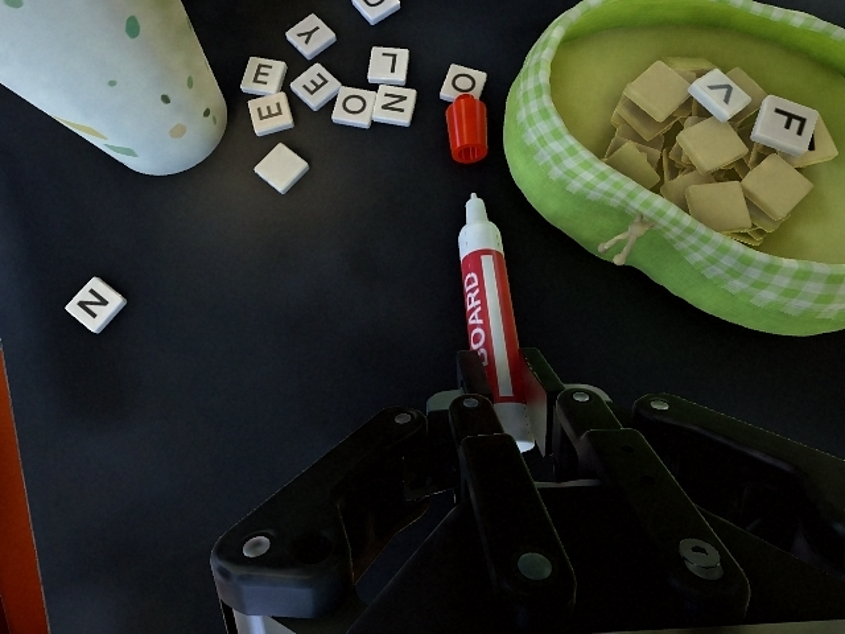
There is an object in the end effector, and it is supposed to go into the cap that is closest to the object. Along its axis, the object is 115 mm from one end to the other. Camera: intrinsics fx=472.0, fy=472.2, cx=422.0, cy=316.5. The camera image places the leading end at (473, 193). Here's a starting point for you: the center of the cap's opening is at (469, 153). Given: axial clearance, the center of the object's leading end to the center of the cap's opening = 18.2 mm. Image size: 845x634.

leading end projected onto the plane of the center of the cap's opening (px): (470, 158)
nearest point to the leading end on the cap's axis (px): (473, 190)
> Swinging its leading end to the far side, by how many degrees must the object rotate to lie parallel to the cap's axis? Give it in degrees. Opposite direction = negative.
-16
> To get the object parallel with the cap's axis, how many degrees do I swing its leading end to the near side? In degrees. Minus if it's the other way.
16
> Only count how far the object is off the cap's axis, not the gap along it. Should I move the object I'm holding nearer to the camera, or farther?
I should move it nearer.
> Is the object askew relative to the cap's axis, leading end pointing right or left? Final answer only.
left
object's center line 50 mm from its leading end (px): (486, 286)
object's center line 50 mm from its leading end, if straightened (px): (483, 300)
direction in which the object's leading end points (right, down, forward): [-0.05, -0.87, 0.49]
